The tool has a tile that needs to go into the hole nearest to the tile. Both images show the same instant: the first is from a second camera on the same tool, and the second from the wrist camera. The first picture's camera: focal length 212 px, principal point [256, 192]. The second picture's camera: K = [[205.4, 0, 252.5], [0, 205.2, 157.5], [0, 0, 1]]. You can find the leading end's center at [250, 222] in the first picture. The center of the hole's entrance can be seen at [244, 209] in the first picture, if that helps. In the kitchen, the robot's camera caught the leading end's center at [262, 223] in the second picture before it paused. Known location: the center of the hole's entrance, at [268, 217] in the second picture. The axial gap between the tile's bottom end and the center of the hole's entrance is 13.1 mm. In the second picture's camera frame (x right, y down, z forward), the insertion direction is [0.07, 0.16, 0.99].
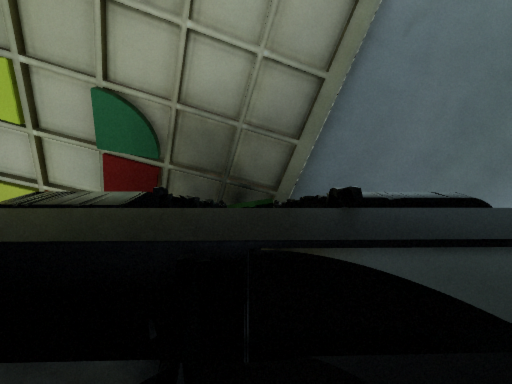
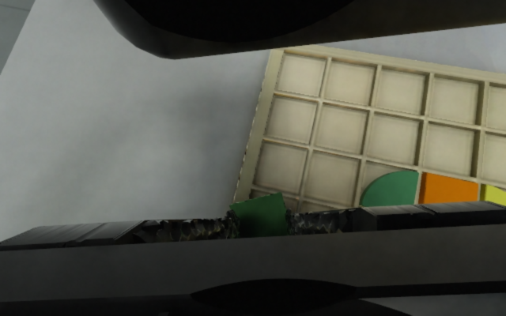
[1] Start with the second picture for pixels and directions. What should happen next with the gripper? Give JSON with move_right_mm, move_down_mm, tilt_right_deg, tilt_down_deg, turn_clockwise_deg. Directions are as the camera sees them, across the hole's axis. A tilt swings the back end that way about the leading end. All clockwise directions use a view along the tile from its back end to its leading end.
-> {"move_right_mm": 3.5, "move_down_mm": -1.3, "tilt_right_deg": 0, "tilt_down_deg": -1, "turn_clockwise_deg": 27}
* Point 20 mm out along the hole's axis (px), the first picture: [243, 233]
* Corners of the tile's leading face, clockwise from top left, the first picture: [219, 205], [272, 197], [278, 238], [231, 244]
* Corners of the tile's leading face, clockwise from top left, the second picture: [230, 204], [280, 191], [294, 244], [242, 257]
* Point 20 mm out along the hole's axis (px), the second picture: [269, 223]
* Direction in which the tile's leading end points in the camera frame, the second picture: [0.06, 0.15, 0.99]
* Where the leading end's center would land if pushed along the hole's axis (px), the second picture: [262, 220]
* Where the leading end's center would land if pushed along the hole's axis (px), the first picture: [250, 208]
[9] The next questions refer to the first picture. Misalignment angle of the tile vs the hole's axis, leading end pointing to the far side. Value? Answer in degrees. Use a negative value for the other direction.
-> 1
